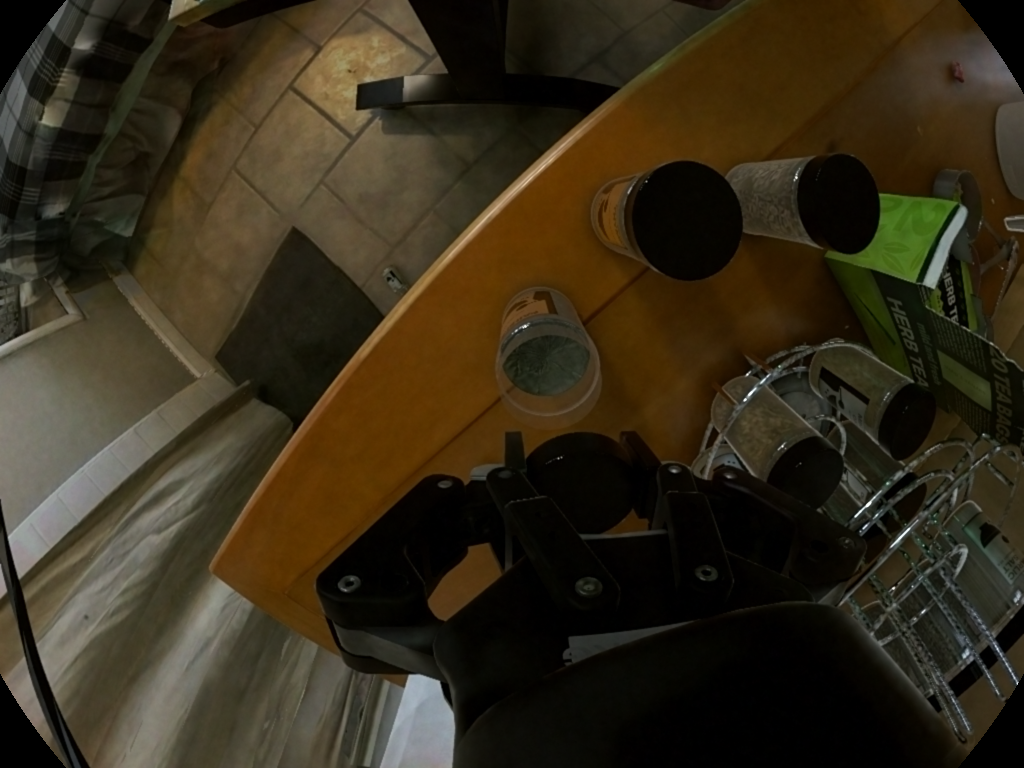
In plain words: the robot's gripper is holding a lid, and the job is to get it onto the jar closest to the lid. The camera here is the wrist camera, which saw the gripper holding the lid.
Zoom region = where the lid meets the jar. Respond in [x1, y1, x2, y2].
[360, 200, 690, 530]
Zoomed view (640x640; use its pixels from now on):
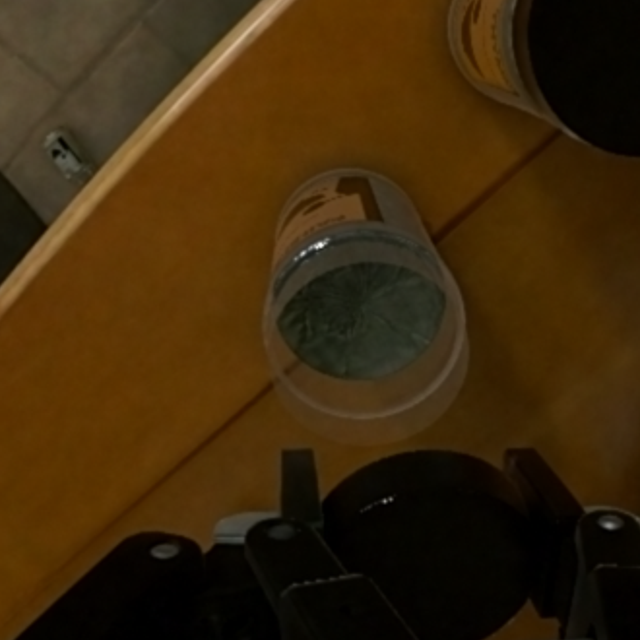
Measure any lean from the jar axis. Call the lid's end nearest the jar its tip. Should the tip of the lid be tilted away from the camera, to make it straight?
Yes
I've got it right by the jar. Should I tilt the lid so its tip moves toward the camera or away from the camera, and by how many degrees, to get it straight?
Tip away from the camera, 3°
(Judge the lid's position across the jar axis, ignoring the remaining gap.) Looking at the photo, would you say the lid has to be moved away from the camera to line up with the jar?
No
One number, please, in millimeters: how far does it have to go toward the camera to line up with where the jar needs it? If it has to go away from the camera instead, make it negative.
+33.9 mm
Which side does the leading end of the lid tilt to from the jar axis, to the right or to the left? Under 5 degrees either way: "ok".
ok
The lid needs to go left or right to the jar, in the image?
Left
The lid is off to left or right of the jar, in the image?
Right
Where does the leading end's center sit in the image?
[419, 540]
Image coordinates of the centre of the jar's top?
[364, 331]
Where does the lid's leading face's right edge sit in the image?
[527, 518]
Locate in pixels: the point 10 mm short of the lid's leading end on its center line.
[425, 574]
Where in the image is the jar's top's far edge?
[381, 419]
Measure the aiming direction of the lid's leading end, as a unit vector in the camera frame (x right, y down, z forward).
[0.00, -0.46, 0.89]
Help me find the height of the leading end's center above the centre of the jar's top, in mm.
30.3
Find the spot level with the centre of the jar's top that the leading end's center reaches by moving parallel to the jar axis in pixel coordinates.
[403, 461]
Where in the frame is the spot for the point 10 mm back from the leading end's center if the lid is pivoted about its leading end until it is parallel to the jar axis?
[424, 572]
